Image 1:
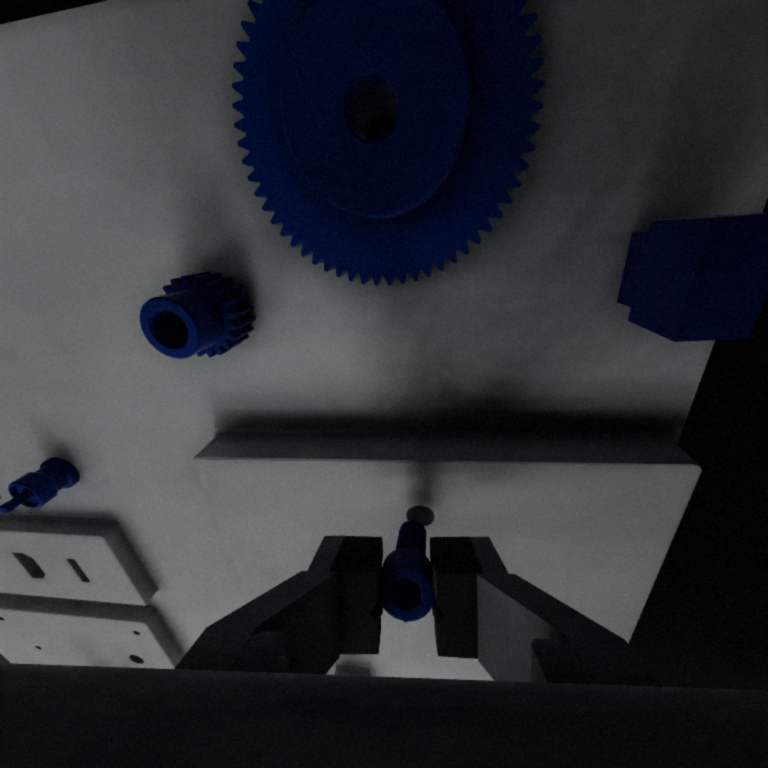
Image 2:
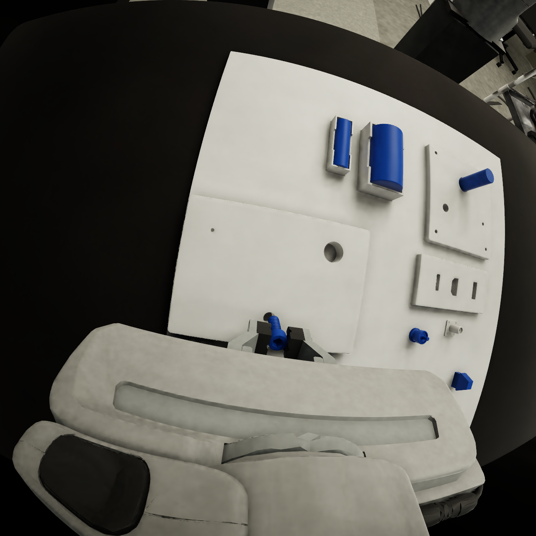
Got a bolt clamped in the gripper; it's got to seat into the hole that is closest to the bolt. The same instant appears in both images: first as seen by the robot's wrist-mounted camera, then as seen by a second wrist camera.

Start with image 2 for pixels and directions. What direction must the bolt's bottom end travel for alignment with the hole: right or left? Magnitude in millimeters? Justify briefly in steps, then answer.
Leading end at (273, 320), hole at (269, 318)
Gap along the axis ≈ 6.5 mm
Pushed straight in, it lands at (271, 318)
Its miss has a component of 2.7 px right
Scale that way ≈ 1.3 px/mm
Offset = 2.7 / 1.3 = 2.1 mm
Answer: 2.1 mm left
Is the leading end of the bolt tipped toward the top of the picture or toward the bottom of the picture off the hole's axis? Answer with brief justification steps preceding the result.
Leading end at (273, 320)
20 mm back along its center line: (276, 336)
If it were straight, that would be at (278, 325)
The difference has a component of 11.3 px toward the bottom of the picture
At about 1.45 px/mm, that's 11.3 / 1.45 = 7.8 mm
Its rear end leans asin(7.8 / 20) = 23° that way, so its leading end points toward the top of the picture
Answer: up
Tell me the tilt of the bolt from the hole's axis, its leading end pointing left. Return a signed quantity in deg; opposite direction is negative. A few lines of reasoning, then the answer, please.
Leading end at (273, 320)
20 mm back along its center line: (276, 336)
If it were straight, that would be at (278, 325)
The difference has a component of 1.7 px left
At about 1.46 px/mm, that's 1.7 / 1.46 = 1.2 mm
Its rear end leans asin(1.2 / 20) = 3° that way, so its leading end points right
Answer: -3
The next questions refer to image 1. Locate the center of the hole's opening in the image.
(420, 516)
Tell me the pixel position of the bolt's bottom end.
(412, 532)
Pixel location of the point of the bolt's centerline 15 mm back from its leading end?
(409, 560)
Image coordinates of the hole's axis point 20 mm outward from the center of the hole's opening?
(418, 575)
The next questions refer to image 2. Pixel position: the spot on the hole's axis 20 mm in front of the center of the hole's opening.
(274, 322)
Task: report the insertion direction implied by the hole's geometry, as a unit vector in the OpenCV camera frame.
[-0.16, 0.02, 0.99]
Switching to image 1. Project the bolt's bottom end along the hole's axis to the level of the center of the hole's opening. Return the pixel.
(413, 515)
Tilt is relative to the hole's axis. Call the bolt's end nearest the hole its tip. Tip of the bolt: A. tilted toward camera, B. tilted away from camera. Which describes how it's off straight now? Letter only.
B
